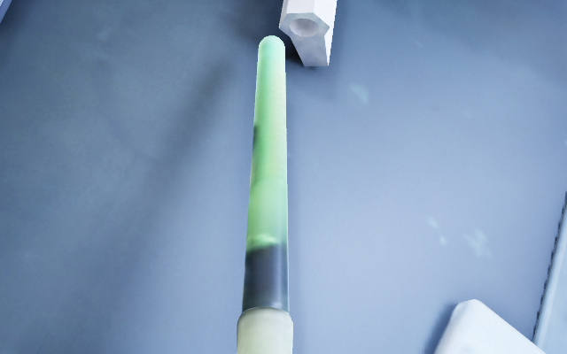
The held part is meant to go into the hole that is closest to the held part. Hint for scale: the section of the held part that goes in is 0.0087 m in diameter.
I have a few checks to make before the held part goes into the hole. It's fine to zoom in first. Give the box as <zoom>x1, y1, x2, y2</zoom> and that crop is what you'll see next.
<zoom>210, 0, 350, 140</zoom>
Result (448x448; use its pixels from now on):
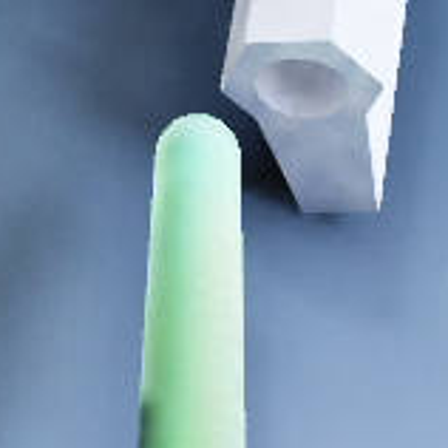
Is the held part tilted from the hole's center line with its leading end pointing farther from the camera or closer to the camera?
farther
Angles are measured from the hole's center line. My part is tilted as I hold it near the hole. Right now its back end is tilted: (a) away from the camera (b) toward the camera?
b
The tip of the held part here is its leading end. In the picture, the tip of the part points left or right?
left
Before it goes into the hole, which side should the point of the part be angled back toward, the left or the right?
It should be angled back toward the right.
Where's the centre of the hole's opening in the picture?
[302, 89]
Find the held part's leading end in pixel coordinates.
[198, 139]
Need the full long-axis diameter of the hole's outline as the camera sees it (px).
96 px
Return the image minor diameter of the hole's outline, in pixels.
59 px
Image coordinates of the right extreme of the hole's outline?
[350, 97]
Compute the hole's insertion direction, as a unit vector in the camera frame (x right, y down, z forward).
[0.14, -0.91, 0.39]
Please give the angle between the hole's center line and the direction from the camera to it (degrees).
53.0°
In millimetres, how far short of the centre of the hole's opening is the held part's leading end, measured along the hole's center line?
7.5 mm
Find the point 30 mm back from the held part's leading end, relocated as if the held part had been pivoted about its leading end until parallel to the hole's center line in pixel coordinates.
[149, 416]
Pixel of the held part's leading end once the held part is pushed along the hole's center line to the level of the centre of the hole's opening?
[209, 74]
